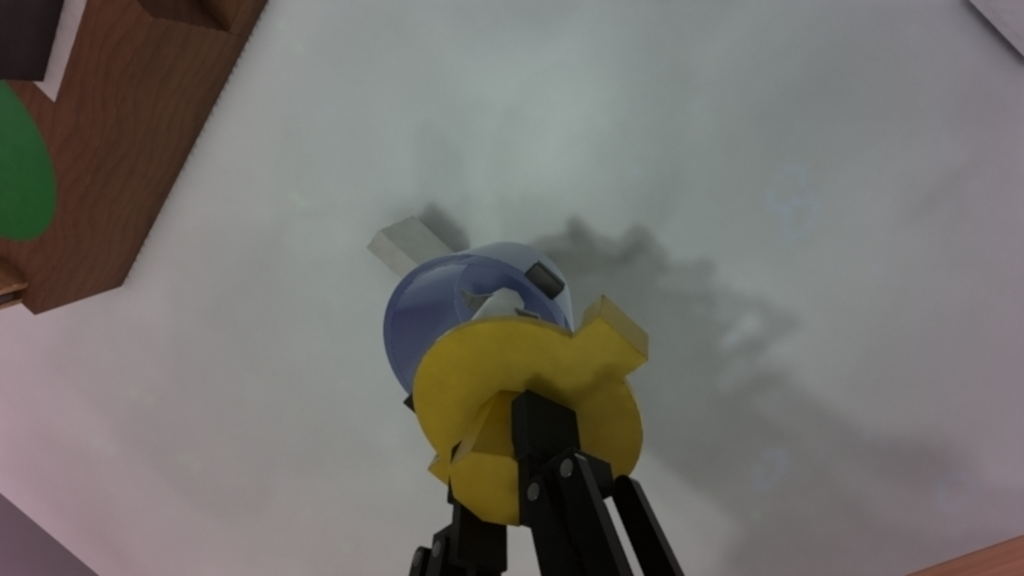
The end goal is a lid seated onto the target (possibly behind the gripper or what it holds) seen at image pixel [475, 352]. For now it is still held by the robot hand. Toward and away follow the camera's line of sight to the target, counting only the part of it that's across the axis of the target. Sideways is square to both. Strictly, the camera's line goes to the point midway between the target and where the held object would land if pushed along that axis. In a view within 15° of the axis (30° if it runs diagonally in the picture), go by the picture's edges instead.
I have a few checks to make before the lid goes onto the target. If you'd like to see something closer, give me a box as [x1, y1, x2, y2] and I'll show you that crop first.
[320, 36, 860, 576]
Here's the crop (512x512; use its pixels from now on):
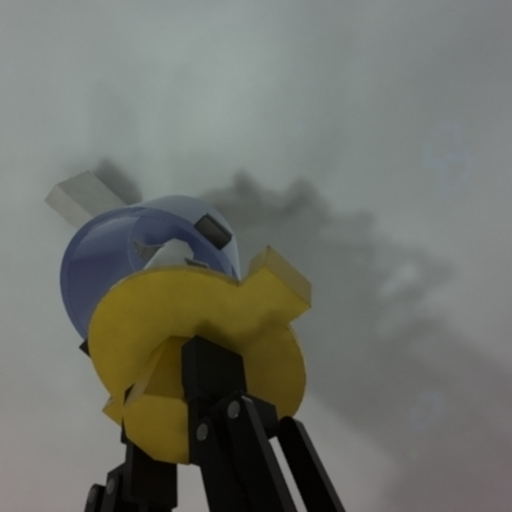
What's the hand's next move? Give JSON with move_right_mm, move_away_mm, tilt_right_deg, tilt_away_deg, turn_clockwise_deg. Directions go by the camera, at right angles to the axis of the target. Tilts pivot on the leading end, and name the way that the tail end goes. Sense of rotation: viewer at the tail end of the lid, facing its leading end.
{"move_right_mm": -22.4, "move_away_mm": -0.6, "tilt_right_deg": -1, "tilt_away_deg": -5, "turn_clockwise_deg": 0}
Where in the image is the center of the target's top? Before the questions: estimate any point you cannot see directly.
[147, 300]
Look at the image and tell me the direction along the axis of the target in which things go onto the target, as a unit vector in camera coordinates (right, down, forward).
[0.25, -0.35, 0.90]
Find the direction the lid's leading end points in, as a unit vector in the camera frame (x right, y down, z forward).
[0.27, -0.43, 0.86]
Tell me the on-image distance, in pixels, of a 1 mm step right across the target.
2.8
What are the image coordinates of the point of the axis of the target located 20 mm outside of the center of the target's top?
[125, 331]
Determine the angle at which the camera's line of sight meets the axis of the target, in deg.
35
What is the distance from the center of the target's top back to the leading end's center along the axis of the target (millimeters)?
7
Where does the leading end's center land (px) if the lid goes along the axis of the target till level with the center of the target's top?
[203, 331]
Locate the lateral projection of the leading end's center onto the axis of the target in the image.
[140, 309]
